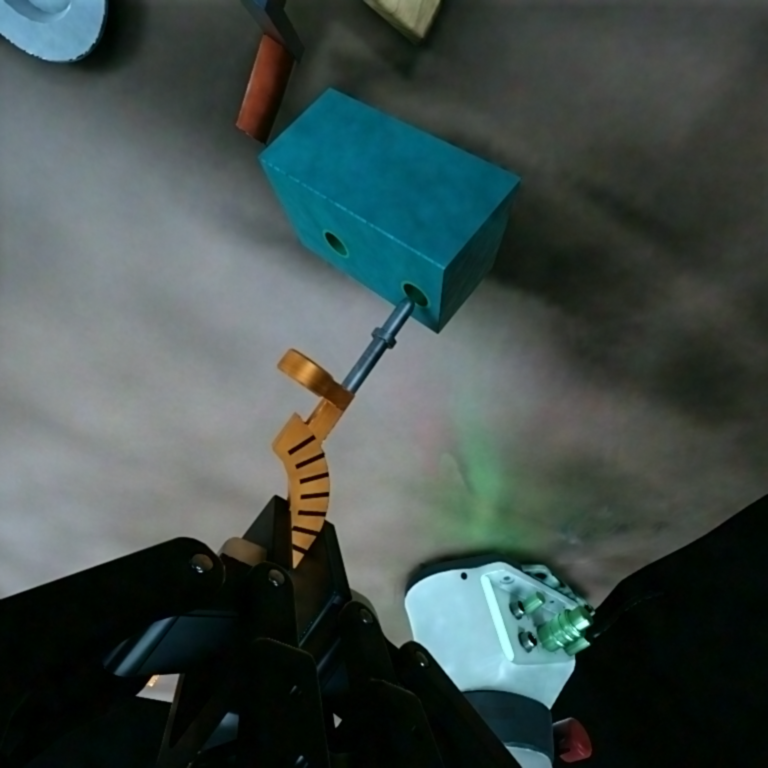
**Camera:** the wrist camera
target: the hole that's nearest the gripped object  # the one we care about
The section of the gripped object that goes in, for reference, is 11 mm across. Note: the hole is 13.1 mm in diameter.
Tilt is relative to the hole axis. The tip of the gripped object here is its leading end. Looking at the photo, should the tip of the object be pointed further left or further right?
It should be pointed further right.

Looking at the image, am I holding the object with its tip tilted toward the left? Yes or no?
Yes
